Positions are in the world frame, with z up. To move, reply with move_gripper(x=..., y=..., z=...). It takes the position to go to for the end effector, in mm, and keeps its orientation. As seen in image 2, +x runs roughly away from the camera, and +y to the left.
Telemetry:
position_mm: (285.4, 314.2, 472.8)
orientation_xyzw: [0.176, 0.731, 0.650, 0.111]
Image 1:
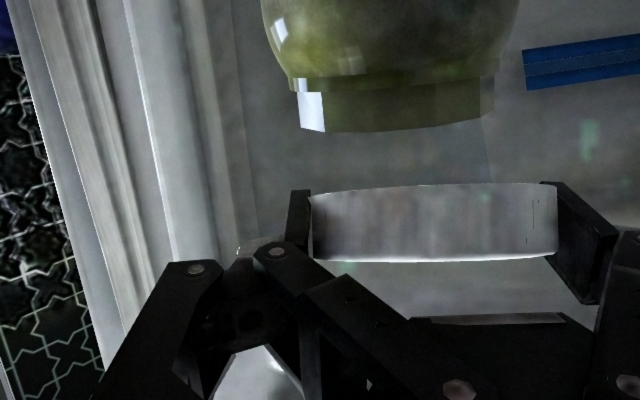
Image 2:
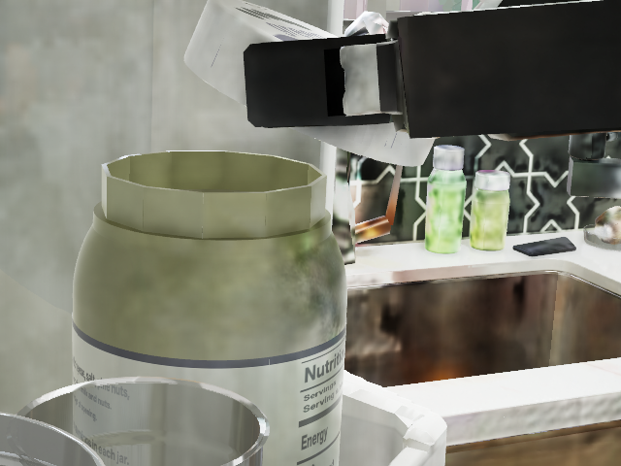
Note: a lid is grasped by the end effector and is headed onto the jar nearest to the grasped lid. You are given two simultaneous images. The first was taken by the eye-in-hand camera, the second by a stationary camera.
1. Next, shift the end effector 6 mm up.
move_gripper(x=285.4, y=314.2, z=478.8)

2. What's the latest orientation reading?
[0.176, 0.731, 0.650, 0.111]
